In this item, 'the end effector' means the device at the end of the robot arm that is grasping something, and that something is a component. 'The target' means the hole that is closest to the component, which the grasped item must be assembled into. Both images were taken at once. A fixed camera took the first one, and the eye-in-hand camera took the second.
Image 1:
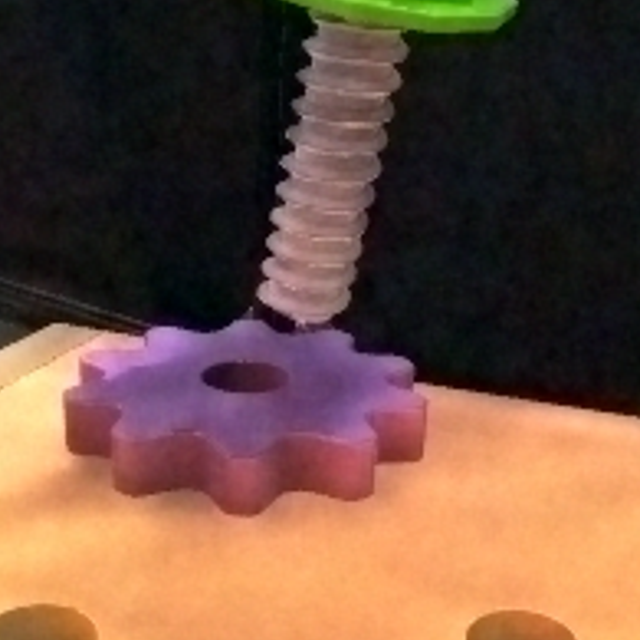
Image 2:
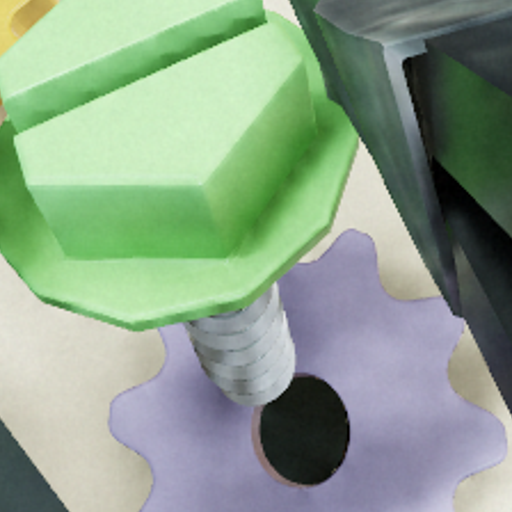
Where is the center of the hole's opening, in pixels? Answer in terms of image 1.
(246, 375)
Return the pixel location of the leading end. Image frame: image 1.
(296, 304)
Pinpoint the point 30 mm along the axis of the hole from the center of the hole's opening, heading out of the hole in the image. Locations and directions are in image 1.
(250, 173)
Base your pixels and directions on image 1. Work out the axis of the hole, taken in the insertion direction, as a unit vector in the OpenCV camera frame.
[-0.03, 0.96, 0.29]
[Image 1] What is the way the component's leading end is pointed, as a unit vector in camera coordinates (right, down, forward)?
[-0.16, 0.81, 0.56]
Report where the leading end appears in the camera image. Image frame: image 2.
(254, 361)
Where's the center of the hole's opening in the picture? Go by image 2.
(299, 428)
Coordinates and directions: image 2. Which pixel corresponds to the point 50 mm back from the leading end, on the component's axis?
(172, 126)
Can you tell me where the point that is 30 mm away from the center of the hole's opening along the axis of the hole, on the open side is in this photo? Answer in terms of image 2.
(272, 427)
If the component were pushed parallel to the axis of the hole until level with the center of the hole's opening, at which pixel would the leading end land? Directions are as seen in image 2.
(266, 367)
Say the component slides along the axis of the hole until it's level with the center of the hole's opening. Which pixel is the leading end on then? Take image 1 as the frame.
(293, 390)
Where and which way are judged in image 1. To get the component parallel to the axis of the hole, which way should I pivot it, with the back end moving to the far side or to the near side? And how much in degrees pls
far side, 17 deg
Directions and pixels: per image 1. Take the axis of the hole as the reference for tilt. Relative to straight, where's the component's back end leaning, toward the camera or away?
It's leaning toward the camera.
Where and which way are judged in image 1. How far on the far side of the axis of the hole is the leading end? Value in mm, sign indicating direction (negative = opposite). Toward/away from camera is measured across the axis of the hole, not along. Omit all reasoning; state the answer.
-5.2
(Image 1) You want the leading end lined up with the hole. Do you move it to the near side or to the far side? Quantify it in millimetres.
far side, 5.2 mm
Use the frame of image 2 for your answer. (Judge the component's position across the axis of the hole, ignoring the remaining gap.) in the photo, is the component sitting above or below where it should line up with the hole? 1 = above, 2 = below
1
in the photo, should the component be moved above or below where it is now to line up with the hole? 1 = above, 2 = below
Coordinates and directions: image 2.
2
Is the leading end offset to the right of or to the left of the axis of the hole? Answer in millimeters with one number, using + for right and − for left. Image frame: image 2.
-4.4
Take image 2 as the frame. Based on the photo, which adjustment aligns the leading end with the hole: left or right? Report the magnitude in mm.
right, 4.4 mm
